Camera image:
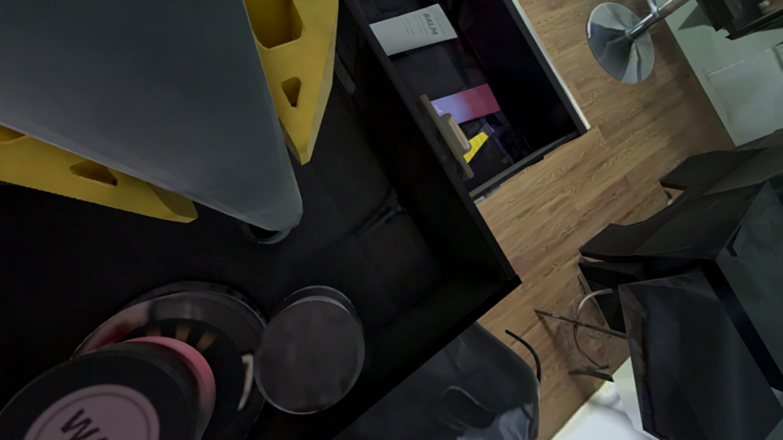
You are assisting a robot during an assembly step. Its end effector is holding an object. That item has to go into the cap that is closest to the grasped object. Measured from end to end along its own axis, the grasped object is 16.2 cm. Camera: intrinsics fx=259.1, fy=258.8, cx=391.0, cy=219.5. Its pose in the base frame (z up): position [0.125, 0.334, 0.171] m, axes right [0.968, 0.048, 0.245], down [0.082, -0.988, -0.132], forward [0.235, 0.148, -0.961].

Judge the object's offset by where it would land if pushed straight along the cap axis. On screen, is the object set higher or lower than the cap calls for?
higher

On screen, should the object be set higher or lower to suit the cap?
lower

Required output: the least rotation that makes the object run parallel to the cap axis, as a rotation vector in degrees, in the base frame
[0, 1, 0]

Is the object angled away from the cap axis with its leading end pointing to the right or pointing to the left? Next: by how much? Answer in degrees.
Right, 1°

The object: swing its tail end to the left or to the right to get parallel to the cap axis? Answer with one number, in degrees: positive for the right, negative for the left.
1

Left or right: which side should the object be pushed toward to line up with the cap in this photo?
left

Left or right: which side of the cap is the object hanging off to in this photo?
right

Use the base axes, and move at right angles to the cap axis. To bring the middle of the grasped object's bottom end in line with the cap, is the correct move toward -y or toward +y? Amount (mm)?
-y, 3.0 mm

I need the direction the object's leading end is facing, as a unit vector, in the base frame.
[0.01, -0.01, -1.00]
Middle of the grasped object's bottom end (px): [282, 212]
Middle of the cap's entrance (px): [262, 218]
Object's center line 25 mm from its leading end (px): [272, 202]
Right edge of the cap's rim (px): [284, 218]
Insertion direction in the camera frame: [-0.24, 0.13, 0.96]
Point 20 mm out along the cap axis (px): [252, 212]
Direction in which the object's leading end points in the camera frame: [-0.23, 0.14, 0.96]
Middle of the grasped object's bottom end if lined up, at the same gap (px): [259, 216]
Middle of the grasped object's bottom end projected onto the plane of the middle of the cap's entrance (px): [284, 214]
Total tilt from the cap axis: 1°
